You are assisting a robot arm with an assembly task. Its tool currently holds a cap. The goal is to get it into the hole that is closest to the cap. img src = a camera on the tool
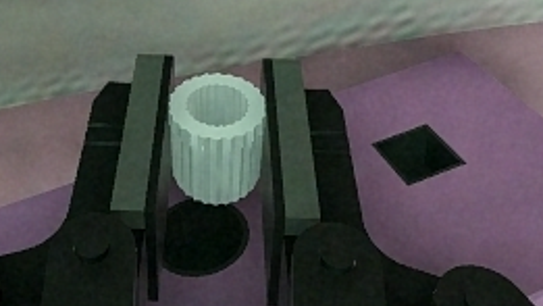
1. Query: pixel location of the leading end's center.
(216, 176)
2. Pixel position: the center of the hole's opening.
(198, 234)
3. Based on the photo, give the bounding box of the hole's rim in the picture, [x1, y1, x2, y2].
[154, 201, 243, 271]
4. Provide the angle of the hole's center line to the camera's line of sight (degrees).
44°
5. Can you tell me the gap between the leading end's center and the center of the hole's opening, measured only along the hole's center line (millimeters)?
14.7 mm
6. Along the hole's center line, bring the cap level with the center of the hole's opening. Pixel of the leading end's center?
(224, 233)
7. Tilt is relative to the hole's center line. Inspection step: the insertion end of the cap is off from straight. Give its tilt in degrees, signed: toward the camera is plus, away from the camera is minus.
-4°
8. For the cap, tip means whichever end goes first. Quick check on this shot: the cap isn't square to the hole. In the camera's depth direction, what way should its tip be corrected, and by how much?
Toward the camera, 4°
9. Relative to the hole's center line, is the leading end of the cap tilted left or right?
left
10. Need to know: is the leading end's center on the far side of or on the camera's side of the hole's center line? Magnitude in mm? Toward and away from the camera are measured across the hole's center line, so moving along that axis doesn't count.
camera's side, 0.8 mm
